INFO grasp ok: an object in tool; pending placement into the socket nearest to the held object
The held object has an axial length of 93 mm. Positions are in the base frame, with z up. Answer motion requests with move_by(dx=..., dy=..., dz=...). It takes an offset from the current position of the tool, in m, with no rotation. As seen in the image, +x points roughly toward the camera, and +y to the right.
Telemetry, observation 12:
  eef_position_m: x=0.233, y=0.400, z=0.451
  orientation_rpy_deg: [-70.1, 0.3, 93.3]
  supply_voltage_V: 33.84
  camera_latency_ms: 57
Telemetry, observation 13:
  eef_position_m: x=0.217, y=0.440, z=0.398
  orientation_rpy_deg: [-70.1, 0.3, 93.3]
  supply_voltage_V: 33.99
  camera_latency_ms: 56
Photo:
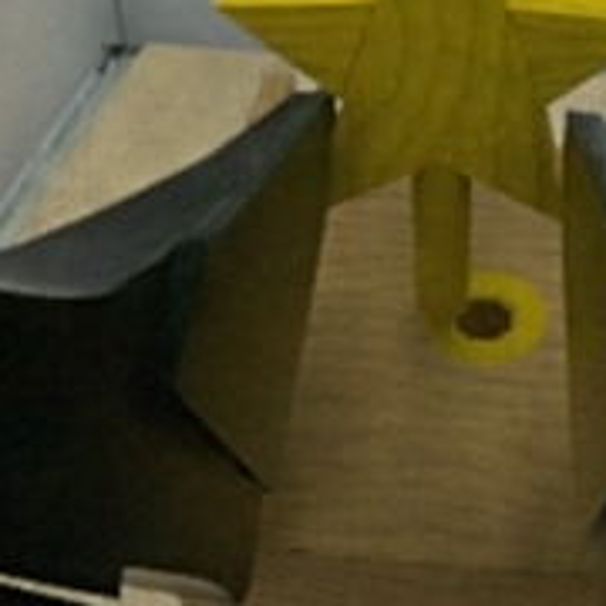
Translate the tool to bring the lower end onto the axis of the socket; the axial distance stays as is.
move_by(dx=-0.002, dy=0.008, dz=0.000)

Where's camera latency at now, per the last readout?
56 ms

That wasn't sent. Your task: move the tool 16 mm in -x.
move_by(dx=-0.016, dy=0.000, dz=0.000)

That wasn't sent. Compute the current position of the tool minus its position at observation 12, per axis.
x=-0.016, y=0.040, z=-0.053
